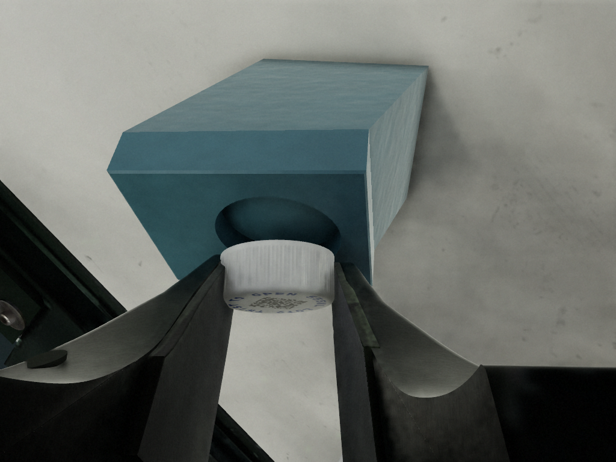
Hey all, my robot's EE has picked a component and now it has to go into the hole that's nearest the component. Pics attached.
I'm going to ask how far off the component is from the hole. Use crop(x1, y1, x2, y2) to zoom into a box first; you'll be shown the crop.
crop(180, 160, 410, 390)
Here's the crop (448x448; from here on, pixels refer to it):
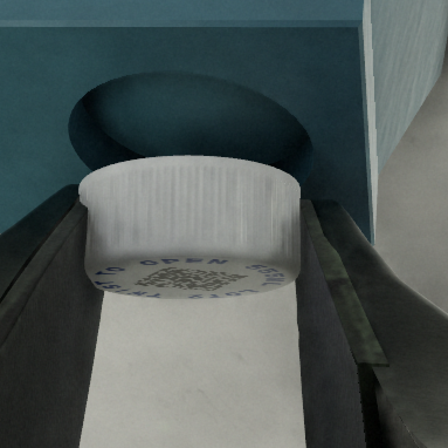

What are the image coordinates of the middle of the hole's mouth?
(190, 148)

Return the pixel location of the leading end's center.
(190, 190)

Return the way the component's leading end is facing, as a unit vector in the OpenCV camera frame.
[-0.01, -0.94, 0.34]

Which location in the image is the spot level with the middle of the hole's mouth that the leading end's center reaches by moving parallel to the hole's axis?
(196, 150)

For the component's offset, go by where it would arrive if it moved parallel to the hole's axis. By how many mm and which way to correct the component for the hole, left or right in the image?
0.9 mm left

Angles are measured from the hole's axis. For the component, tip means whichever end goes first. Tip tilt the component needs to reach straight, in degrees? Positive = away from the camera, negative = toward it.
+14°

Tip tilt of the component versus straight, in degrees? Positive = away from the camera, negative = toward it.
-14°

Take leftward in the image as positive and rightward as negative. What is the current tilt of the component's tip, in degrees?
9°

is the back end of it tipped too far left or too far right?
right
